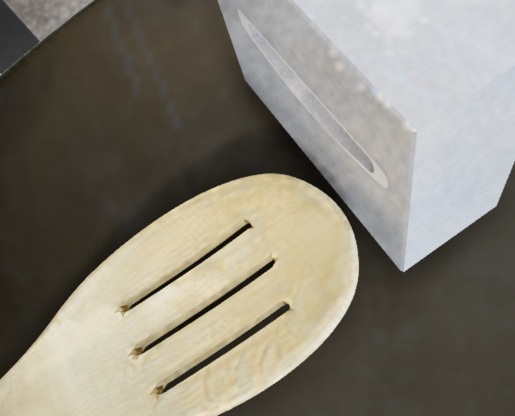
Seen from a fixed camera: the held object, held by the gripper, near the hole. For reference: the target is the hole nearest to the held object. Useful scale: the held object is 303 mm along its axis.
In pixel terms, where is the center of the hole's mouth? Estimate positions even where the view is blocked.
(308, 99)
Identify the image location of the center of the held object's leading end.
(343, 213)
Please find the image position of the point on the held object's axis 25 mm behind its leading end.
(267, 261)
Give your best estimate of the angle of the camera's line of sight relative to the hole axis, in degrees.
76
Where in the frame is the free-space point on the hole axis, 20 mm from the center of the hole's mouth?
(245, 139)
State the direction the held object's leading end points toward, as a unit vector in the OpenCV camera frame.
[0.84, -0.54, 0.03]
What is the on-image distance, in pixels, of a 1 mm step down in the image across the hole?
3.7
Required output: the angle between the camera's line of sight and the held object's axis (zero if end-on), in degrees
86
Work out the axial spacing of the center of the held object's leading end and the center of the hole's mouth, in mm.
8.0
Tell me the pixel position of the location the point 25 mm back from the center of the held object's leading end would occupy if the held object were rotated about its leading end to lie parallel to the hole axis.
(268, 264)
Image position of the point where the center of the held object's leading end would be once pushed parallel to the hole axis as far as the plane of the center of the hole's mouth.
(366, 197)
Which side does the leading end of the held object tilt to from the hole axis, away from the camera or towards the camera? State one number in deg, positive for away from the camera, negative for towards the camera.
-7
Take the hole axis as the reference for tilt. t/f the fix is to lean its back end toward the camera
true
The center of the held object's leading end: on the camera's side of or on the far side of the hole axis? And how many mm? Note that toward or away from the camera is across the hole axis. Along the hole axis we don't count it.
4.9 mm to the far side
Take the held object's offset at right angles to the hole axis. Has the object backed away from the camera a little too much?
Yes
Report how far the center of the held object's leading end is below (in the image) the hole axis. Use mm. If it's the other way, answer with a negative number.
31.2
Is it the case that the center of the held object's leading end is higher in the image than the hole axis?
No
